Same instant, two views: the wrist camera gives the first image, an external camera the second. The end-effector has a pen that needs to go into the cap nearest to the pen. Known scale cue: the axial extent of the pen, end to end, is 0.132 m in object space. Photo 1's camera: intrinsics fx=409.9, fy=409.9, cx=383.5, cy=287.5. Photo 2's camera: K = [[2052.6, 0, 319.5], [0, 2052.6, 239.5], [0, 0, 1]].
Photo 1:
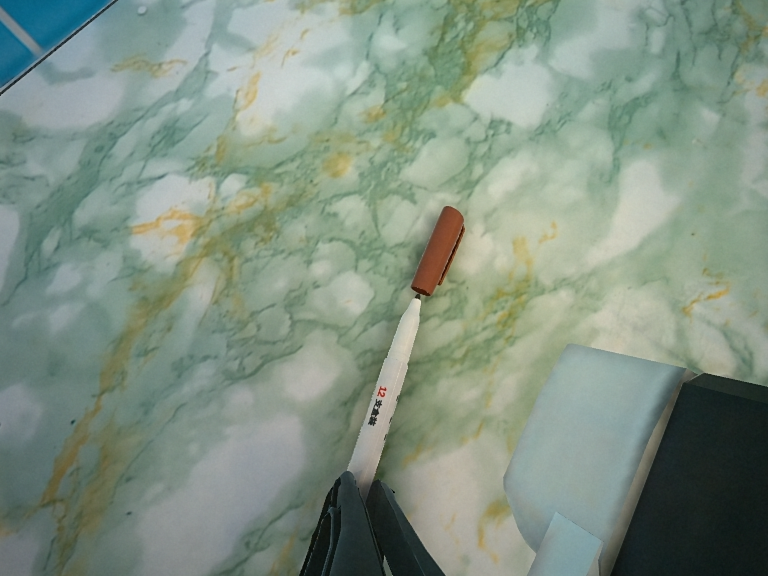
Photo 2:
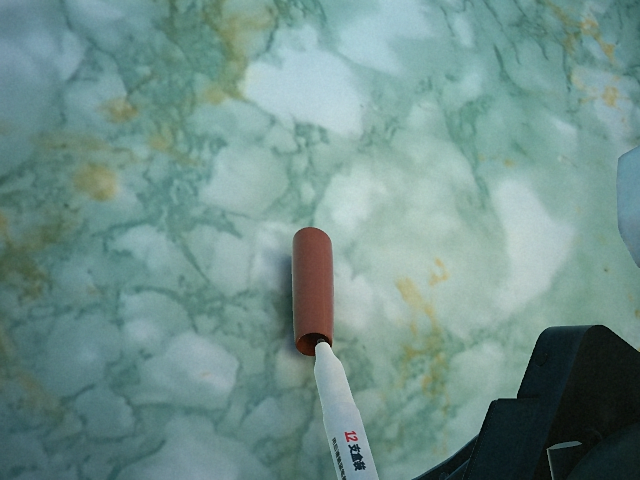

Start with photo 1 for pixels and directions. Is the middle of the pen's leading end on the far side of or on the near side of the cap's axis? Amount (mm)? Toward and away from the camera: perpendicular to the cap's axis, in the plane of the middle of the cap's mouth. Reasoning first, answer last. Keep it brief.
Photo 1: leading end at [418, 293], cap at [420, 291]
Photo 2: leading end at [320, 339], cap at [313, 344]
Let g be the gap along the axis, d the offset away from photo 1's camera, and s the offset to the right in photo 1
s ≈ -0.4 mm
In photo 1 it looks 1.3 mm out along the axis: 0.97 g + 0.24 d = 1.3
In photo 2 it looks 1.8 mm across the axis (right is positive): -0.45 d + 0.89 s = 1.8
Solving: g = 2.5 mm, d = -4.8 mm
Answer: 4.8 mm to the near side
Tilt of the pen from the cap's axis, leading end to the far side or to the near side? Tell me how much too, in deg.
11° to the far side
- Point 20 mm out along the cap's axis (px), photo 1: [403, 331]
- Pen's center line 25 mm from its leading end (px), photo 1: [402, 345]
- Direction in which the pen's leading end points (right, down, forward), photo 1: [0.32, -0.86, 0.39]
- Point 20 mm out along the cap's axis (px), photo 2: [314, 397]
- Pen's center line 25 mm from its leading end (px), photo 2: [336, 397]
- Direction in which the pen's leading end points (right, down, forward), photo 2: [-0.17, -0.58, 0.79]
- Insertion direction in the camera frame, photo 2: [-0.01, -0.70, 0.72]
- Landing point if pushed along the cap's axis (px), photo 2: [320, 333]
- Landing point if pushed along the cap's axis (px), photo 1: [421, 288]
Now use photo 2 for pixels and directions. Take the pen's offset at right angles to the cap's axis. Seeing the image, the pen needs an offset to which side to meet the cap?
The left
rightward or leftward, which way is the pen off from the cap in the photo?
rightward
